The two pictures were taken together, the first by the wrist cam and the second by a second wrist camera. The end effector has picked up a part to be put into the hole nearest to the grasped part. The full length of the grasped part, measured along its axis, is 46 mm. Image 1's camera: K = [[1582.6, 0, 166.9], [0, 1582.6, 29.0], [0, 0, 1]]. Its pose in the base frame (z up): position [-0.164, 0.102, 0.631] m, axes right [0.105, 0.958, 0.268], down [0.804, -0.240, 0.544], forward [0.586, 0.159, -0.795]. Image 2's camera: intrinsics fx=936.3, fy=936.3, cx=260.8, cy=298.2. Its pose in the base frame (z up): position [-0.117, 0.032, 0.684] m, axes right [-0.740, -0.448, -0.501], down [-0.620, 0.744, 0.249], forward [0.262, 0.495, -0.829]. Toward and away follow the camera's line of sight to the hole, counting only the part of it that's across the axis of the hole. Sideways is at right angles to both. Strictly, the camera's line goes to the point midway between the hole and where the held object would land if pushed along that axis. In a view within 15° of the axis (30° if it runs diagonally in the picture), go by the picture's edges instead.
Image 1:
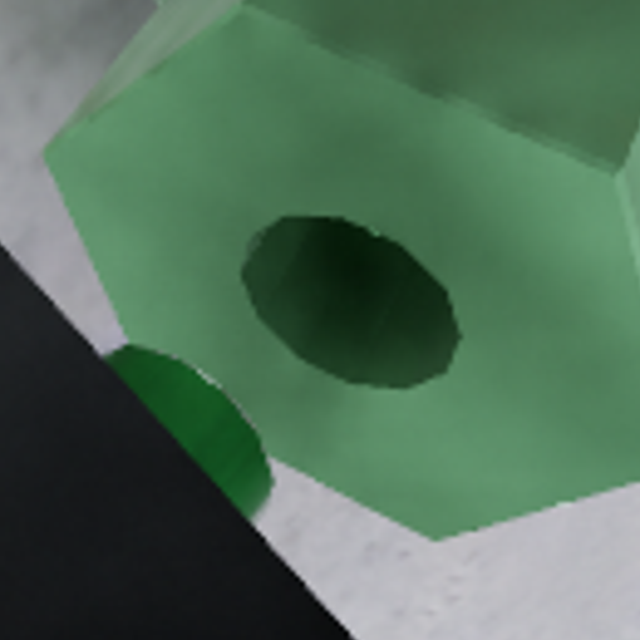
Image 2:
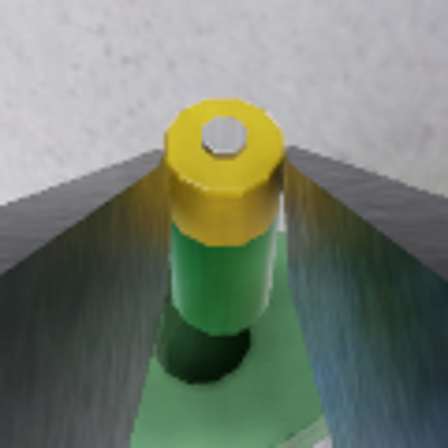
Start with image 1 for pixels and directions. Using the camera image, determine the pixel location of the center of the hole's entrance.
[347, 304]
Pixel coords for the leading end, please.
[192, 421]
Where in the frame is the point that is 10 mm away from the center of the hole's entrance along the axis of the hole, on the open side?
[301, 390]
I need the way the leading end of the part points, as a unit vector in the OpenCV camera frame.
[0.60, -0.53, 0.60]
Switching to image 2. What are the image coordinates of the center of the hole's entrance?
[200, 334]
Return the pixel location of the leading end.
[221, 294]
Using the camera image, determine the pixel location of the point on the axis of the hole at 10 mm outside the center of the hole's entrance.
[193, 319]
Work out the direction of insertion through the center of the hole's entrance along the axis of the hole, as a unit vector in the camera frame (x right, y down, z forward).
[0.07, 0.32, 0.95]
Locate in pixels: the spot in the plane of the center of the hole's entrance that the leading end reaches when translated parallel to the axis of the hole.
[231, 325]
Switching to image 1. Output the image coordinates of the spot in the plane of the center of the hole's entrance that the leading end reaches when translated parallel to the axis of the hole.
[287, 261]
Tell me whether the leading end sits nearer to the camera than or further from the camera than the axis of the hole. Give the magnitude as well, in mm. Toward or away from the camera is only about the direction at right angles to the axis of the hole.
nearer, 1 mm
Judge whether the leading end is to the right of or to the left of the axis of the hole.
left
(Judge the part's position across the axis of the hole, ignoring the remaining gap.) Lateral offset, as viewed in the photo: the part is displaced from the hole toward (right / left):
Left
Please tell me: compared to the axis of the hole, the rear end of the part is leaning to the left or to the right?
left
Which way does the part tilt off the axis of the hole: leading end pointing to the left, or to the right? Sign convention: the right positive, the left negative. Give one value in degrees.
10
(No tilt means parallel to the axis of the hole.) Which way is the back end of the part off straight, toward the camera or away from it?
Away from the camera, by 5°.
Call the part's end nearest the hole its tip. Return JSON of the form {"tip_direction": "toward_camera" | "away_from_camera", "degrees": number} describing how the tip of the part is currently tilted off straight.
{"tip_direction": "toward_camera", "degrees": 5}
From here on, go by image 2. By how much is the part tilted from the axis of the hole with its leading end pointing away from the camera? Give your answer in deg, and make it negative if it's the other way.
-6
